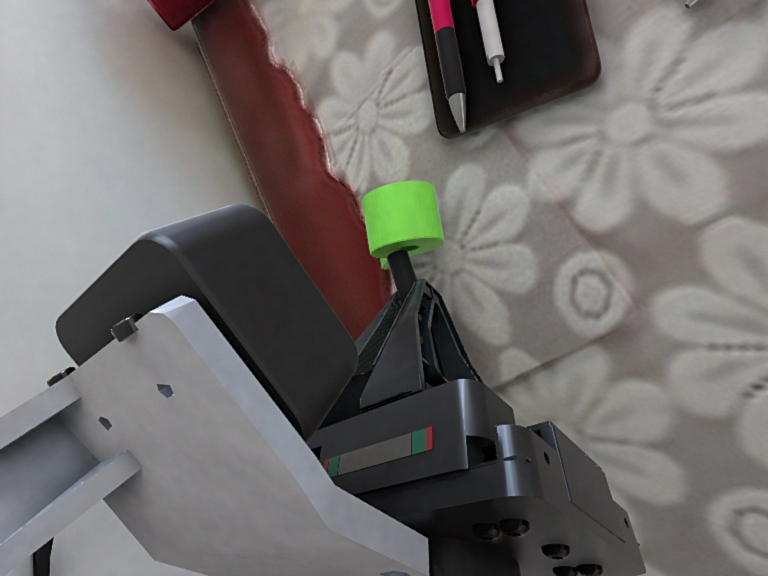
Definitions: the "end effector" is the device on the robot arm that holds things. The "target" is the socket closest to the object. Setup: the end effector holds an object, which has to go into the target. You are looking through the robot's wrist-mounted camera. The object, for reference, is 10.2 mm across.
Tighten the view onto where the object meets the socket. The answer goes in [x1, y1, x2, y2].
[350, 220, 450, 320]
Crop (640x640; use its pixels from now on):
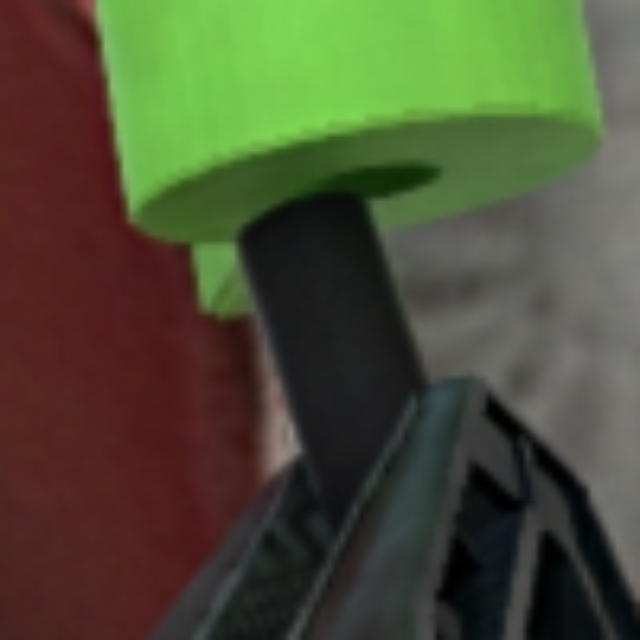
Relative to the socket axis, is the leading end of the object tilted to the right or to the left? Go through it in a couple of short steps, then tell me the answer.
Leading end at (302, 227)
10 mm back along its center line: (343, 351)
If it were straight, that would be at (325, 364)
The difference has a component of 20.6 px to the right
At about 14.25 px/mm, that's 20.6 / 14.25 = 1.4 mm
Its back end leans asin(1.4 / 10) = 8° that way, so its leading end points to the left
Final answer: Left
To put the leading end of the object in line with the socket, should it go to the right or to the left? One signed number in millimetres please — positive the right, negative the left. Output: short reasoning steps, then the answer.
Leading end at (302, 227), socket at (367, 184)
Gap along the axis ≈ 2.8 mm
Pushed straight in, it lands at (295, 189)
Its miss has a component of 71.3 px to the left
Scale that way ≈ 13.97 px/mm
Offset = 71.3 / 13.97 = 5.1 mm
Final answer: 5.1
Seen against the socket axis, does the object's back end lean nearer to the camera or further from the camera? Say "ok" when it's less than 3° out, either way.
Nearer
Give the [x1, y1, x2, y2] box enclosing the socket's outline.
[291, 162, 443, 205]
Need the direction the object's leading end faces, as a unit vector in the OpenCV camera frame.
[-0.28, -0.89, 0.35]
